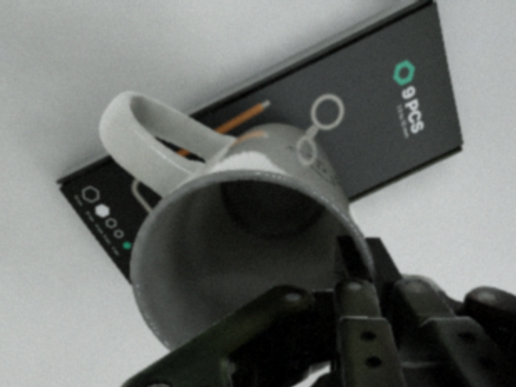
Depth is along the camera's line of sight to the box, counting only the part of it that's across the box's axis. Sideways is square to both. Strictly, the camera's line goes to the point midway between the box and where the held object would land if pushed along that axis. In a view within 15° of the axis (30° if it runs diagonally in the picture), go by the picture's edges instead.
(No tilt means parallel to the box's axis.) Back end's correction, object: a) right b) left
a

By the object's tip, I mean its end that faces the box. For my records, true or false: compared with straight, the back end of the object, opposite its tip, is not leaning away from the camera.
True

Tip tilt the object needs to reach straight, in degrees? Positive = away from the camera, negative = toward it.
-9°

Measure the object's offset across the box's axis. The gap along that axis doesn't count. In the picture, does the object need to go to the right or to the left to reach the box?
It needs to go to the right.

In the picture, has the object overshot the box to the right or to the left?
It has overshot to the left.

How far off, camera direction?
4.2 mm too far from the camera.

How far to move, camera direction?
4.2 mm toward the camera.
